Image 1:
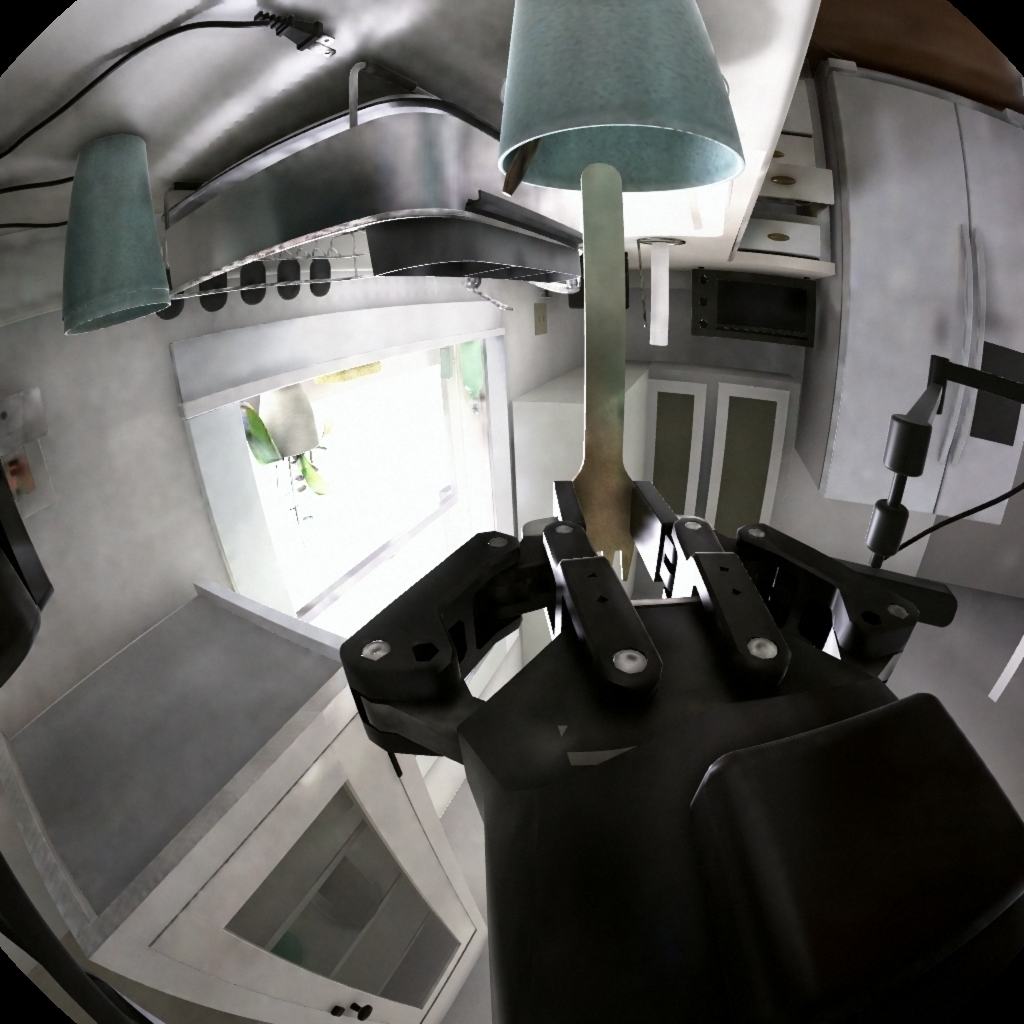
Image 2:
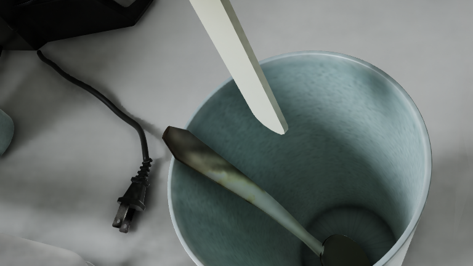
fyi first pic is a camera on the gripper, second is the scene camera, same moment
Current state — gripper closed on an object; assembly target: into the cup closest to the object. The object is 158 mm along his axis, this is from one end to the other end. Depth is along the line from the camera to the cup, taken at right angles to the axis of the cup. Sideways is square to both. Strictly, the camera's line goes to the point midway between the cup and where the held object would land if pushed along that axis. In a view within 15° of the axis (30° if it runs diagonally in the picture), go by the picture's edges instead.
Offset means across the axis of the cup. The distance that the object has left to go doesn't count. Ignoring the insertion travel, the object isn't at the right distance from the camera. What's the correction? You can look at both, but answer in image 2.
Bring it closer to the camera.

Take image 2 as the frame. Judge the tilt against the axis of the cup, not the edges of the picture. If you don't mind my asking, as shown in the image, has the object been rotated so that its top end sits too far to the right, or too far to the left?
Its top end sits 3.0° too far to the right.

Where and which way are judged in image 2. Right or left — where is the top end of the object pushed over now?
It is pushed over to the right.

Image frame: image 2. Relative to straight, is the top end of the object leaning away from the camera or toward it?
It leans 2.8 degrees away from the camera.

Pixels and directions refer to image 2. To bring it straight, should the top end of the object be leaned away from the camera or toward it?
Lean it 2.8 degrees toward the camera.

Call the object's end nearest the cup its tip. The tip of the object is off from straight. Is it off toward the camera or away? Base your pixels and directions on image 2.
toward
